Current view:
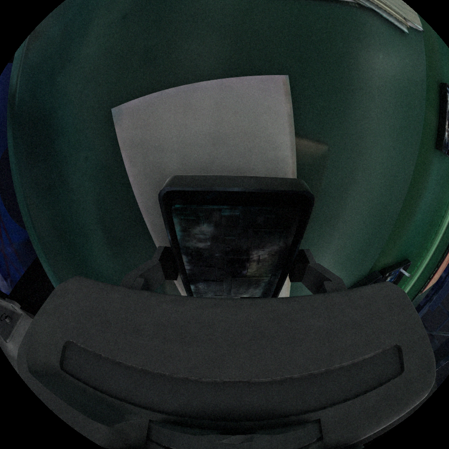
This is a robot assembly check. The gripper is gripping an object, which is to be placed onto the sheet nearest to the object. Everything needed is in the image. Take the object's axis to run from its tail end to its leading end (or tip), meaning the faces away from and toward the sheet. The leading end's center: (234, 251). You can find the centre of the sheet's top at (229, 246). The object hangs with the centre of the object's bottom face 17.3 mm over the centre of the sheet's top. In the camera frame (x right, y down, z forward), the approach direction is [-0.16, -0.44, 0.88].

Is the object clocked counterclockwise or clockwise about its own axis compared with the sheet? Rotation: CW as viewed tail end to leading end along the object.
Clockwise
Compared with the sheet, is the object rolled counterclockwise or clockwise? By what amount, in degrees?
9° clockwise
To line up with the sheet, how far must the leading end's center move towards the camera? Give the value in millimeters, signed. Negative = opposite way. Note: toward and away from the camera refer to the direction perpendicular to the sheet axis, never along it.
-7.5
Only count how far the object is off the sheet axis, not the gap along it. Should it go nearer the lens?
No
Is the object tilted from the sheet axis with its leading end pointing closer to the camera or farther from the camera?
Closer
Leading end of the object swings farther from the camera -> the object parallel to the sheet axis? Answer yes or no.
Yes
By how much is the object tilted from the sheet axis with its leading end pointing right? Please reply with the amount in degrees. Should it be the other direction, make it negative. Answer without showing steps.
11
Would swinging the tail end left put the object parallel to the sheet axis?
No
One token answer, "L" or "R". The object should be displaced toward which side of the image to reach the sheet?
L
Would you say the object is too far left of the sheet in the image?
No
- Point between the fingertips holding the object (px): (234, 255)
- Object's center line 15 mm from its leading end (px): (234, 268)
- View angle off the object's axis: 49°
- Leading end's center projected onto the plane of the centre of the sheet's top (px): (230, 238)
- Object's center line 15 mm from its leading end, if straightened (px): (238, 265)
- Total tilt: 14°
